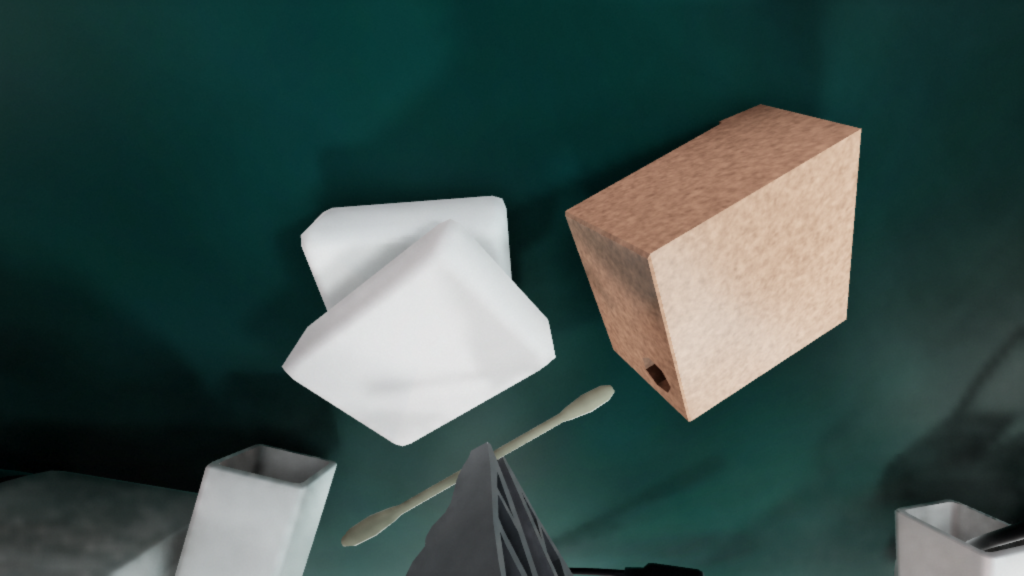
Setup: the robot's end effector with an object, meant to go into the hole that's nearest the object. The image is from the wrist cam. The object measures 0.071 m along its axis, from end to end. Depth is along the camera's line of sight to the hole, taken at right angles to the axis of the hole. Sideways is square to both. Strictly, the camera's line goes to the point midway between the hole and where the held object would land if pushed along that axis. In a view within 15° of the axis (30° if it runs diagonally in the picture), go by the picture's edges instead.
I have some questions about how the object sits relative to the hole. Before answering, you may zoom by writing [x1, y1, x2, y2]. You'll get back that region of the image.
[500, 280, 700, 480]
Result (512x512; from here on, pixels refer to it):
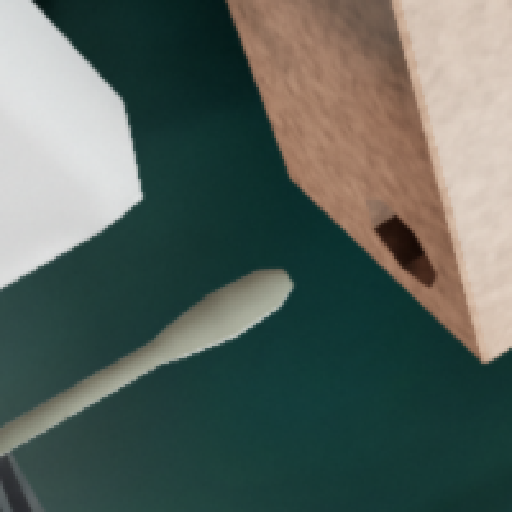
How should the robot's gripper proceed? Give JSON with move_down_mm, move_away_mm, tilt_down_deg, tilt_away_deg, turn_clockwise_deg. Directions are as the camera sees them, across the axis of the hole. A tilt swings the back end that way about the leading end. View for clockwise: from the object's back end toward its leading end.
{"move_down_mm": 2.6, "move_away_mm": 2.6, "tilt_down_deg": 2, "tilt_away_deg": -1, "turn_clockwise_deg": 0}
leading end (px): (287, 277)
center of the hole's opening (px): (399, 241)
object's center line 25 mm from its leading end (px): (55, 410)
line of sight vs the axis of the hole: 73°
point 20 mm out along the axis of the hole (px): (226, 351)
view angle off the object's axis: 80°
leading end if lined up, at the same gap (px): (299, 304)
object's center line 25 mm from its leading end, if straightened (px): (60, 420)
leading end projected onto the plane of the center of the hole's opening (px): (389, 213)
